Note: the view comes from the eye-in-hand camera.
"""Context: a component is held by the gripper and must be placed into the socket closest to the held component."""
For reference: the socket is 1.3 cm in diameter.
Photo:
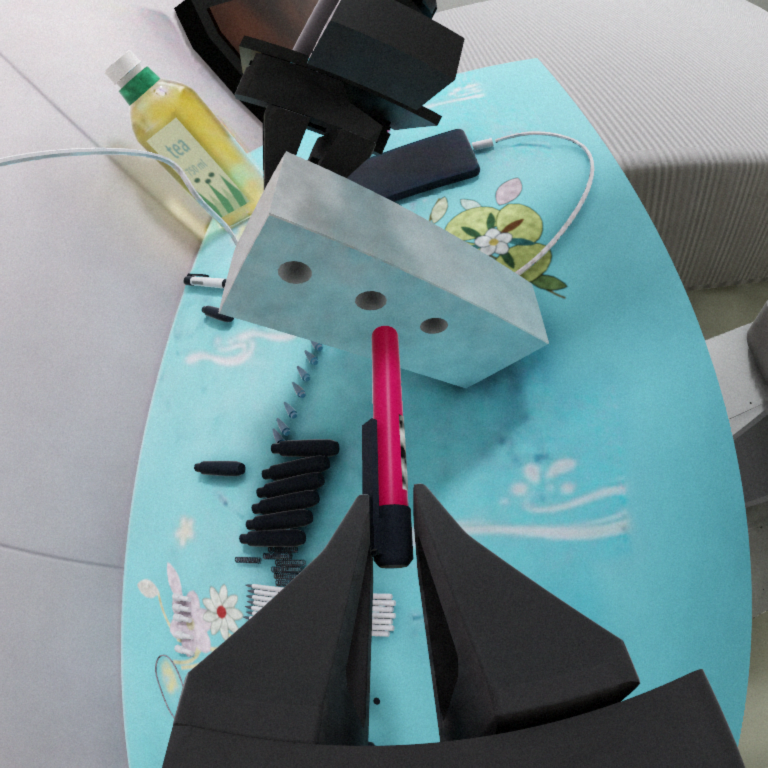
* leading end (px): [384, 333]
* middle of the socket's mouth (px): [370, 301]
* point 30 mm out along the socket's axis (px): [372, 365]
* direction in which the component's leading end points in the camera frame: [-0.03, -0.83, 0.56]
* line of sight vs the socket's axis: 51.9°
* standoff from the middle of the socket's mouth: 17.4 mm
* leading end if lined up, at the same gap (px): [371, 336]
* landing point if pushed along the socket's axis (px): [383, 297]

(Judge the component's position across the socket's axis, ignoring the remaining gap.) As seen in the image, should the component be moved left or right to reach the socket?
Left

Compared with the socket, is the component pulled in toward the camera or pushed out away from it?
Pulled in

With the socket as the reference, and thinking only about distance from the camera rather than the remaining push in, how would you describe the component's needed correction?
Further from the camera

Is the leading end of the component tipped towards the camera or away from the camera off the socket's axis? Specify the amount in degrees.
8.0° away

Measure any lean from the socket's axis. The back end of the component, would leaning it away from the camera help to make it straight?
Yes
